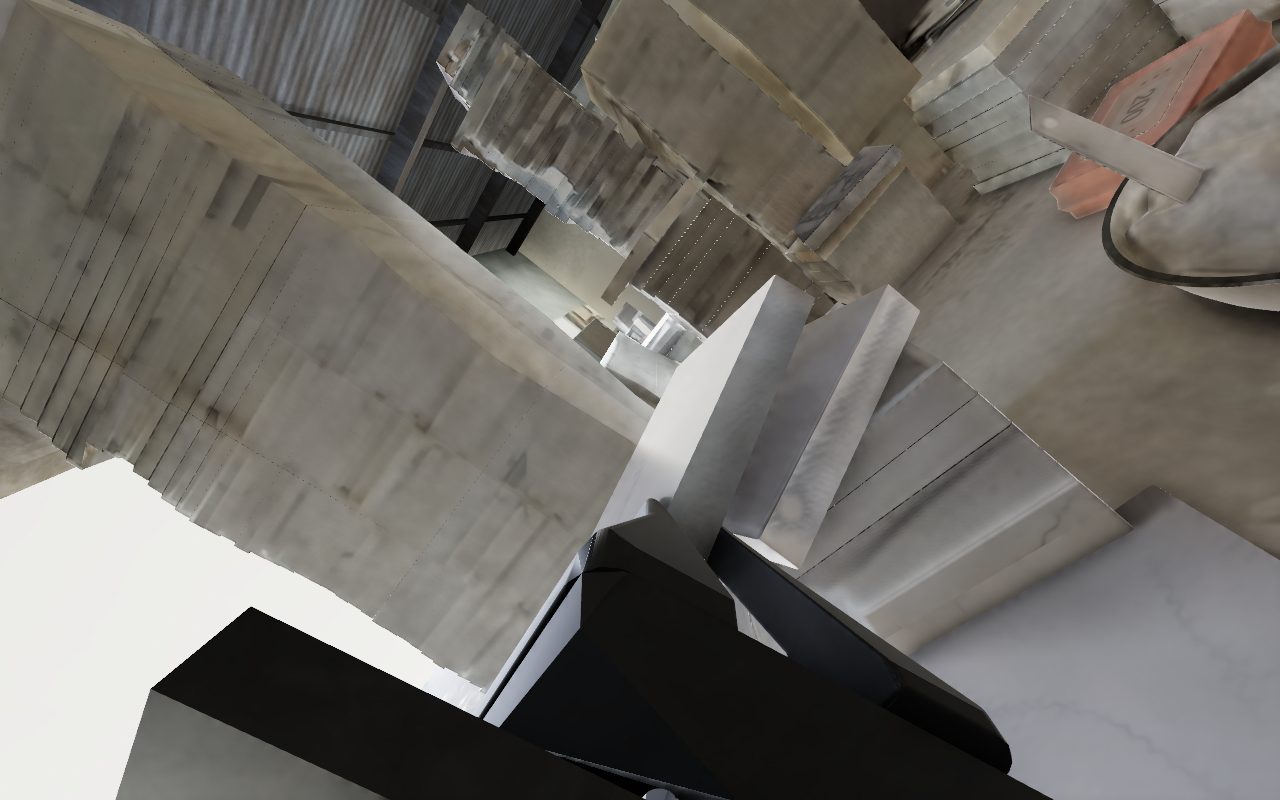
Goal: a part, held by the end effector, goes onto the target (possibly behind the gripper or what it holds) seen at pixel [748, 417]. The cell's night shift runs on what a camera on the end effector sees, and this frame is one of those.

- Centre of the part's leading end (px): [697, 453]
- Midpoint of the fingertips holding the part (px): [671, 527]
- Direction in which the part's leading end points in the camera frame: [0.86, 0.50, 0.10]
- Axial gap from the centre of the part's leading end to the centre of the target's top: 1.1 cm
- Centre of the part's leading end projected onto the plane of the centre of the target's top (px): [719, 469]
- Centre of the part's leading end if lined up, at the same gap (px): [727, 400]

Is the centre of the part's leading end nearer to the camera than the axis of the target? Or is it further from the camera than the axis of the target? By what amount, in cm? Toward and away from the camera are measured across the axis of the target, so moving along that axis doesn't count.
Nearer, 1.1 cm

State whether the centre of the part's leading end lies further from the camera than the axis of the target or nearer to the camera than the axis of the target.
Nearer

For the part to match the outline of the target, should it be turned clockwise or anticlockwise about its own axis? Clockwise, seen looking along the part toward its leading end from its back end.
Clockwise

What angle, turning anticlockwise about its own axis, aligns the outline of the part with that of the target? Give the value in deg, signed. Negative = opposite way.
-3

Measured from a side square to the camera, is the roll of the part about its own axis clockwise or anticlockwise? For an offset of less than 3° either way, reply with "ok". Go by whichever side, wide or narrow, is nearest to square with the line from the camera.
Anticlockwise

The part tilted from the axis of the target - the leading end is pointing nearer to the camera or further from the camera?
Nearer

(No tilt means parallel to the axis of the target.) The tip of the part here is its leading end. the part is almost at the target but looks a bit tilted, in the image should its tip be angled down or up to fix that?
its tip should be angled down.

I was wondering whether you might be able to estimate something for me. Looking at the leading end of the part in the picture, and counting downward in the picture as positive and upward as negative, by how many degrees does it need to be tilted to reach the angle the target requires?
+7°
